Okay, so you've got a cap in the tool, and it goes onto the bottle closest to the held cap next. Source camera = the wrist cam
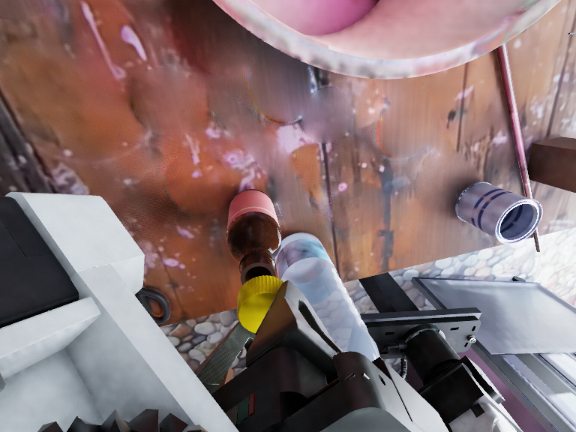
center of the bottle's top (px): [258, 277]
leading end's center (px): [264, 297]
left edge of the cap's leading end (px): [237, 300]
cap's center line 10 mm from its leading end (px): [265, 309]
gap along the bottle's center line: 33.5 mm
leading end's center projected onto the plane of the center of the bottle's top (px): [260, 265]
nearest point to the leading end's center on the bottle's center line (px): [261, 310]
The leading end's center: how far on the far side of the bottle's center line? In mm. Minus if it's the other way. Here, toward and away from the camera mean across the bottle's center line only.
-10.1
